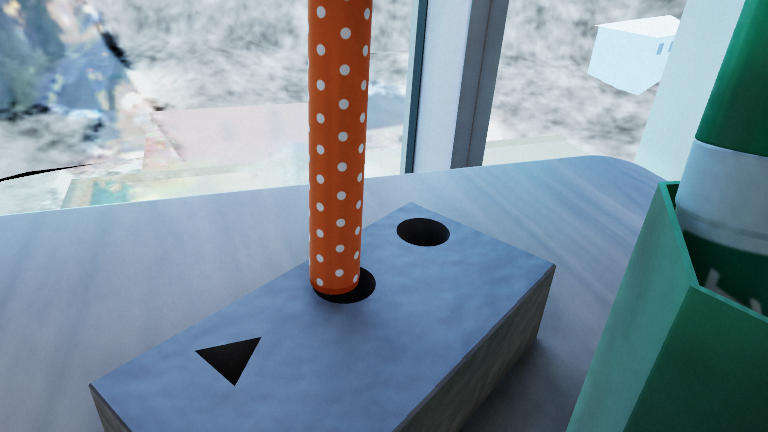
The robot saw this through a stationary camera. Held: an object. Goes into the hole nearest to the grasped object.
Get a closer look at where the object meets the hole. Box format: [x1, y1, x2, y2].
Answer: [250, 130, 480, 360]
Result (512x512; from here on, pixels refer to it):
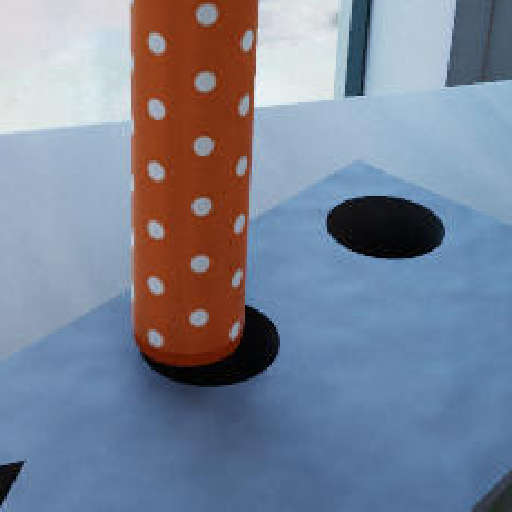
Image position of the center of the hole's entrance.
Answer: (209, 340)
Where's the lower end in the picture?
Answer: (187, 336)
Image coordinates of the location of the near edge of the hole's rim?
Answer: (210, 386)
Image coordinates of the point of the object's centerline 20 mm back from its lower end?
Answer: (190, 199)
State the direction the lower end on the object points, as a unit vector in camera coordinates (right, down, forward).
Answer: [-0.06, 0.89, 0.46]
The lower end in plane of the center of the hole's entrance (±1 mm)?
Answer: yes
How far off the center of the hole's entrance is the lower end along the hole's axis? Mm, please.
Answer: 1.0 mm
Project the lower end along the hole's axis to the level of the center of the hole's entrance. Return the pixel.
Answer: (187, 342)
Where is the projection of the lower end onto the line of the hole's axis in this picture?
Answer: (210, 334)
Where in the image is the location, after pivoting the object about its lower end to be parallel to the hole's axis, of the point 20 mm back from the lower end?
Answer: (188, 203)
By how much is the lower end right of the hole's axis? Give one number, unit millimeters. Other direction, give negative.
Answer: -2.8
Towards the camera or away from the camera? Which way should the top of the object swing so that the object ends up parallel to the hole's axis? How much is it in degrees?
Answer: 3° towards
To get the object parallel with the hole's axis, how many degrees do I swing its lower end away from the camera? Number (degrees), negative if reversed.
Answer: 3
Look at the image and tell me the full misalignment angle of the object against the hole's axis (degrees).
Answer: 3
